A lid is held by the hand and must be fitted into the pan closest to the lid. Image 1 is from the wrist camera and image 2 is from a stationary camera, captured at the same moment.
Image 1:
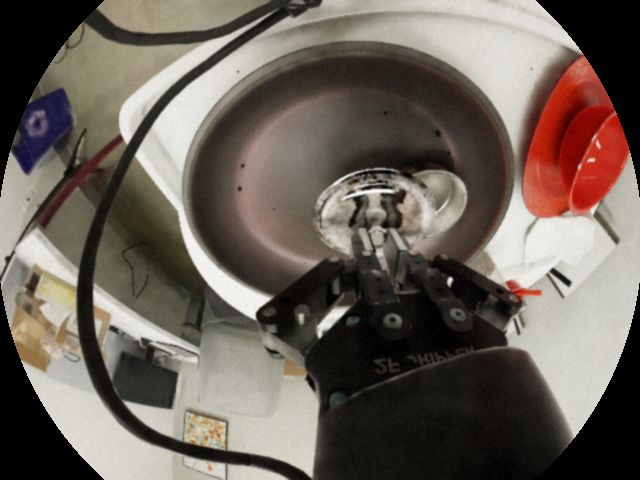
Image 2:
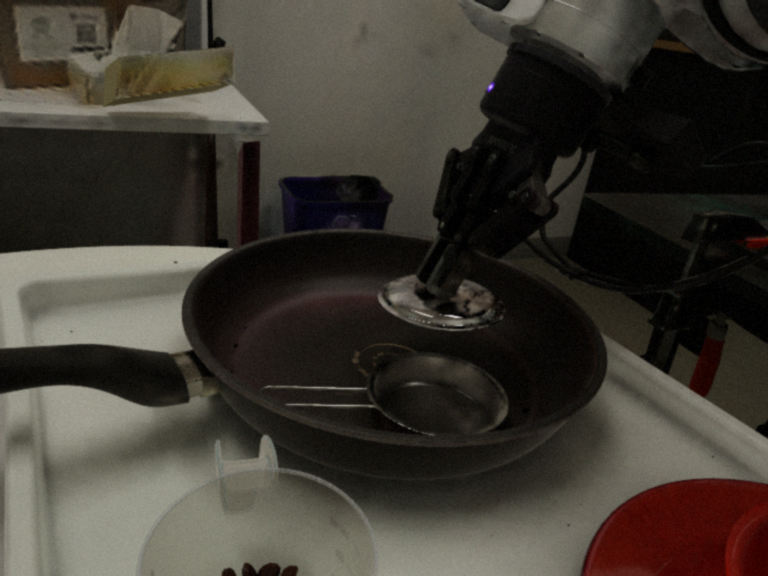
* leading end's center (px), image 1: x=375, y=220
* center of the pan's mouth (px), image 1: x=359, y=241
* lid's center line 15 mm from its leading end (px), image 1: x=377, y=235
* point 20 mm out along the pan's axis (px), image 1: x=361, y=260
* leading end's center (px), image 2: x=440, y=302
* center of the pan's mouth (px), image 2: x=397, y=303
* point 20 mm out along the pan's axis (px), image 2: x=400, y=279
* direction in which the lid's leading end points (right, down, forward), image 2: [-0.08, 0.92, 0.38]
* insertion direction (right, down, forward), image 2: [-0.12, 0.89, 0.44]
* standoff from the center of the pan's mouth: 5 mm
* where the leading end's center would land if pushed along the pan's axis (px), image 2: x=439, y=307
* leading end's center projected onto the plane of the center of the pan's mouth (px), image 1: x=374, y=216

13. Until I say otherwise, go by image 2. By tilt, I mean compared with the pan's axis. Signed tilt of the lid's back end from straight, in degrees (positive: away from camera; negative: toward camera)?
+3.5°

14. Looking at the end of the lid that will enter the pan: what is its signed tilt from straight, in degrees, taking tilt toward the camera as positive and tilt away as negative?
3.5°

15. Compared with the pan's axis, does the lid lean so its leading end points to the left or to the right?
right

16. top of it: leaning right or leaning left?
left

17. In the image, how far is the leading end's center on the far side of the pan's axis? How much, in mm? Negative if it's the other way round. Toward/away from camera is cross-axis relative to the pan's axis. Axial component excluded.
5

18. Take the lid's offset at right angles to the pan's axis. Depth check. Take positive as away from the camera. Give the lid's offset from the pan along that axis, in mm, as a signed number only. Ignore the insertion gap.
+5

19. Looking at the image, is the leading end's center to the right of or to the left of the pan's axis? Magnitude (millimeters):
right, 32 mm

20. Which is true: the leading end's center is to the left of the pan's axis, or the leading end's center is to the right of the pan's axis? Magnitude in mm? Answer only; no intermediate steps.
right, 32 mm

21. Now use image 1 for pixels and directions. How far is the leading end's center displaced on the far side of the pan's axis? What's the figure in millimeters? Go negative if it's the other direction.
-28

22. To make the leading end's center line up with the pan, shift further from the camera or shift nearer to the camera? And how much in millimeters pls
further, 28 mm
